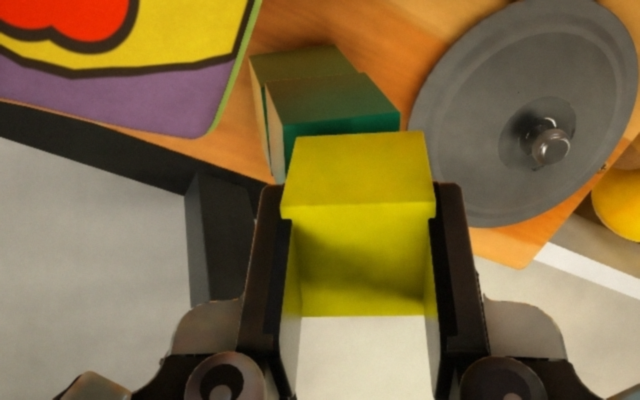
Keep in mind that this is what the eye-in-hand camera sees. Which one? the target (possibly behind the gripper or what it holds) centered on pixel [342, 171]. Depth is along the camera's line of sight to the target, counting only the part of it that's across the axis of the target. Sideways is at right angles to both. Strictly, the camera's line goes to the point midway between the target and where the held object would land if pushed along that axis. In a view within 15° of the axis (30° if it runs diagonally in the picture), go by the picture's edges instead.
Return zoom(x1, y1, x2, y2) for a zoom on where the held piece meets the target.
zoom(260, 50, 550, 340)
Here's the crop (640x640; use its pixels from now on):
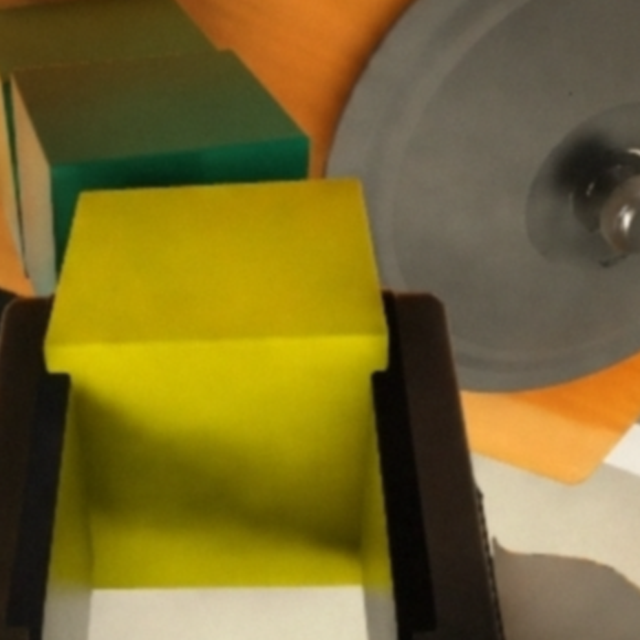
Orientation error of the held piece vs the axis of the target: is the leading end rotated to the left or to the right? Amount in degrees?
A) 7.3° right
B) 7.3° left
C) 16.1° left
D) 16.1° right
D
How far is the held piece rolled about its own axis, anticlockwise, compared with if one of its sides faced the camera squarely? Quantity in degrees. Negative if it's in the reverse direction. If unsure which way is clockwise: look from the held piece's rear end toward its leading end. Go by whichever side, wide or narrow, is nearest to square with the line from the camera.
3.5
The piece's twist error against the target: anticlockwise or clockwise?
The twist error is anticlockwise.
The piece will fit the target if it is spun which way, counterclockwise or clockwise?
clockwise
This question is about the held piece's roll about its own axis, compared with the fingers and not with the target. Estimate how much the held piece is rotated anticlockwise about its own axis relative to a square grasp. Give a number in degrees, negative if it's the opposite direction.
1.1
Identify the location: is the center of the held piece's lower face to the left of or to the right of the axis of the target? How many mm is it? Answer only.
Right, 2.1 mm
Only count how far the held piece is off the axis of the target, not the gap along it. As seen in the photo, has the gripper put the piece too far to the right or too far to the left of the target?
It has put it too far to the right.
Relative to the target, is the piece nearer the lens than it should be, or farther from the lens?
Farther
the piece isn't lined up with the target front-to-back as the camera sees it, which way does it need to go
forward, toward the camera
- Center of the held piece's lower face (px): [224, 304]
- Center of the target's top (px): [183, 268]
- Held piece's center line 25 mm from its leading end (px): [221, 450]
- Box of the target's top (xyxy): [49, 136, 314, 390]
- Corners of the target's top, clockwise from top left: [49, 166], [314, 136], [297, 354], [62, 390]
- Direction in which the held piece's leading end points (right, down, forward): [0.07, -0.56, 0.83]
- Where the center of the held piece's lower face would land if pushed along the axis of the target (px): [203, 268]
